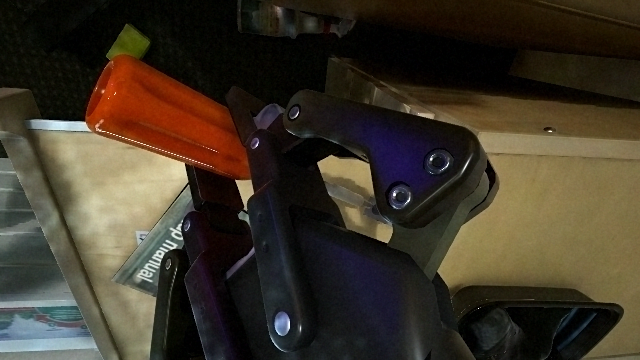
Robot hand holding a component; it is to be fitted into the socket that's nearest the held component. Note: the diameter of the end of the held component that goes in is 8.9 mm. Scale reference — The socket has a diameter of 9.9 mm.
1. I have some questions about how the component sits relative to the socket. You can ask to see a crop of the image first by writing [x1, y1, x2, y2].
[320, 160, 420, 260]
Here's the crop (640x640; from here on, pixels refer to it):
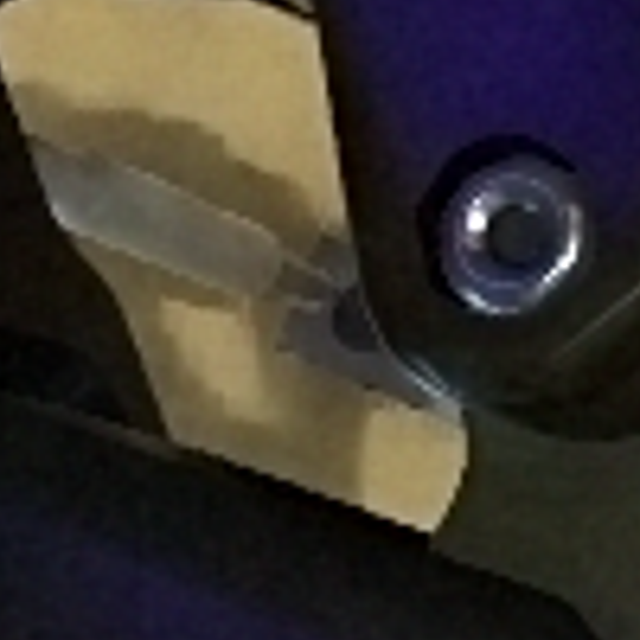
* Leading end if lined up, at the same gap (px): [318, 297]
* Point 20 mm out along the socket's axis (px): [312, 294]
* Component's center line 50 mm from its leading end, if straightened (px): [169, 225]
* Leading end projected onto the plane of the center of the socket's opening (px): [380, 319]
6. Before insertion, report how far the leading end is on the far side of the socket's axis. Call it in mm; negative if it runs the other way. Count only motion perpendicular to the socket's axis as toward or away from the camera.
-2.2
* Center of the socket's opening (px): [364, 317]
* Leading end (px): [335, 299]
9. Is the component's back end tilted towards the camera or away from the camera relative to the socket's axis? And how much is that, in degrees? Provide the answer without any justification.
Away, 8 degrees
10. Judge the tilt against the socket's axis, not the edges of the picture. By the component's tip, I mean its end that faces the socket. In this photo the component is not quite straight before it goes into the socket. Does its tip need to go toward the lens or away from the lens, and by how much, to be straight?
Away from the lens, 8°
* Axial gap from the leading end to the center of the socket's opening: 17.6 mm
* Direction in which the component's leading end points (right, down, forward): [0.61, 0.28, 0.74]
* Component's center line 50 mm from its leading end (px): [119, 206]
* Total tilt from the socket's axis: 8 degrees
